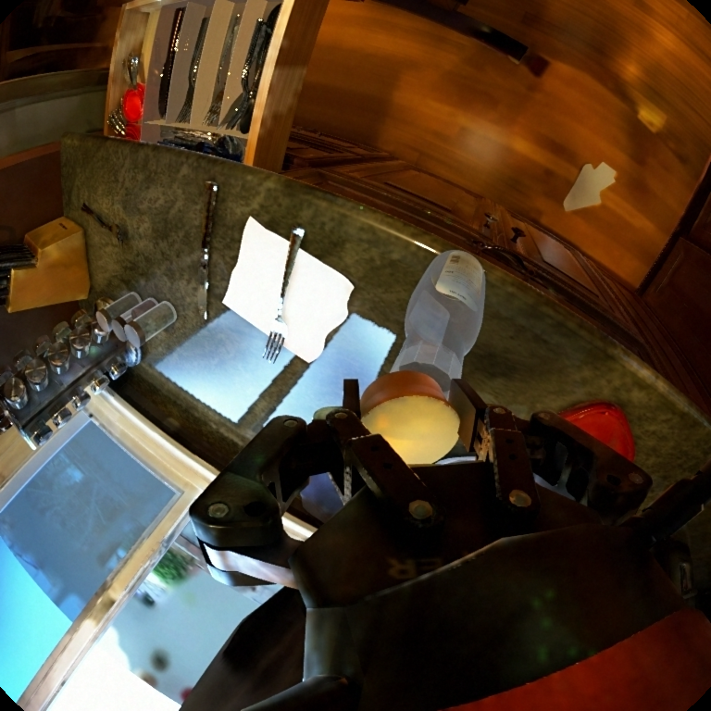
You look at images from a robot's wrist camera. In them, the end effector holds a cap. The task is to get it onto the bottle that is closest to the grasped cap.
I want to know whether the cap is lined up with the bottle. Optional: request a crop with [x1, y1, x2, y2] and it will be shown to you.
[330, 310, 510, 490]
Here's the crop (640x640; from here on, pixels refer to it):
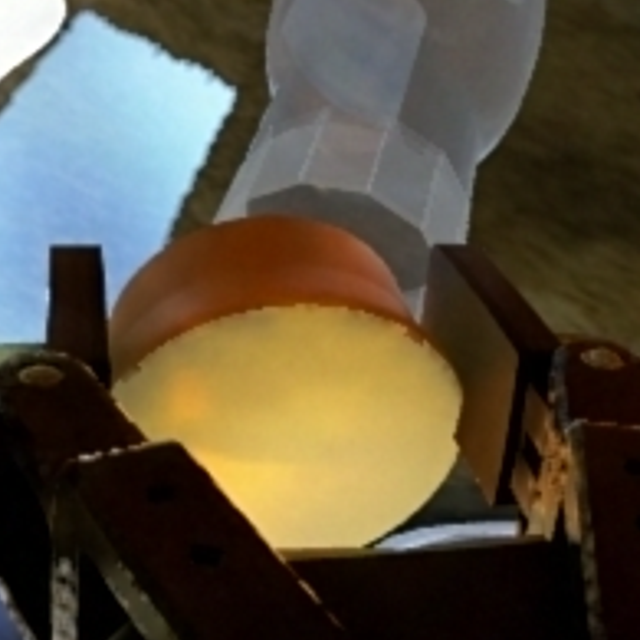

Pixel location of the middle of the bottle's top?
[328, 284]

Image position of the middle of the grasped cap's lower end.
[256, 338]

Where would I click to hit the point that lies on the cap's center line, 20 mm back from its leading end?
[275, 434]

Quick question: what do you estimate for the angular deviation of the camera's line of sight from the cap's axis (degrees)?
42°

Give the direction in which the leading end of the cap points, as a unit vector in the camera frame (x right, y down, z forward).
[-0.02, -0.53, 0.85]

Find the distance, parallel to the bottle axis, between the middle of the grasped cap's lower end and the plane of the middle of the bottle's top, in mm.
14 mm

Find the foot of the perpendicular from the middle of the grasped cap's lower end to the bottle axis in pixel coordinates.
[307, 344]

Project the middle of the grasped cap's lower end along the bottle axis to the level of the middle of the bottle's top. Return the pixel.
[279, 280]

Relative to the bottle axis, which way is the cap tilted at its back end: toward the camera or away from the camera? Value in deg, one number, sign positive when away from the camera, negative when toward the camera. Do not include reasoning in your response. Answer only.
-7

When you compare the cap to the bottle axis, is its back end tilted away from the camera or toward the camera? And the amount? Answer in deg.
Toward, 7°

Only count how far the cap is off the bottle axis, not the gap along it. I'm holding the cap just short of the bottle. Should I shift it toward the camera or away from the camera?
I should shift it toward the camera.
